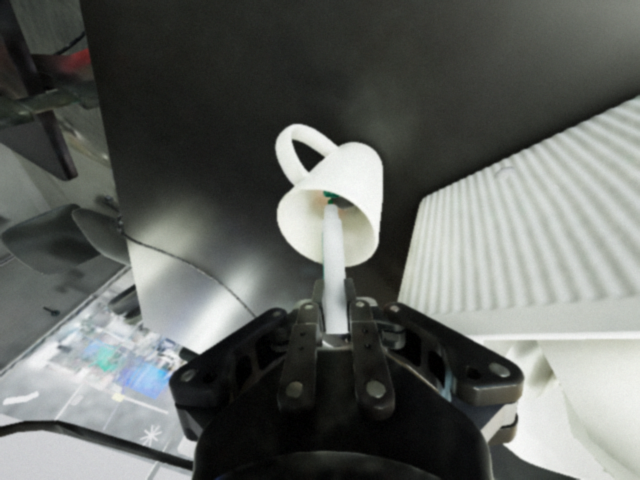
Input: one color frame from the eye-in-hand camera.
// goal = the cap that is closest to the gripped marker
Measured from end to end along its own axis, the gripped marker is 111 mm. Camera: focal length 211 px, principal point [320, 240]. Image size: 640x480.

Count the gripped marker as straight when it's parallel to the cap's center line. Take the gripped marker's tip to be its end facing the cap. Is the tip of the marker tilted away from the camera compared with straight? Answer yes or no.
yes

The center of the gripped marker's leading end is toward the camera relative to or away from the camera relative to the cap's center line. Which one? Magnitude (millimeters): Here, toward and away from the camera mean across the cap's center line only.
Hard to tell from this view: somewhere between 4.0 mm toward and 11.0 mm away. A closer look or another angle would help.

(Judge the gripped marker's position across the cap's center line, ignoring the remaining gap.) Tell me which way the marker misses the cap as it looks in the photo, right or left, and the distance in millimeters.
Left, 1.8 millimeters

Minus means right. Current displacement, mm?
1.8 mm

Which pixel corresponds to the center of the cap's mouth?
[332, 195]

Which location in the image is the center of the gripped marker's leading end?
[330, 199]

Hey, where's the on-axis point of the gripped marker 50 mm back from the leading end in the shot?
[333, 253]

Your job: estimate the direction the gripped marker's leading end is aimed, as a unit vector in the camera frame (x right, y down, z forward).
[-0.03, -0.95, 0.31]

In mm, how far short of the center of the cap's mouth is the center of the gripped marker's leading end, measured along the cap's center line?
2.8 mm

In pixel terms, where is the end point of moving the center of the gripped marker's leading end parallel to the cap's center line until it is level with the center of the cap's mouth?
[330, 196]
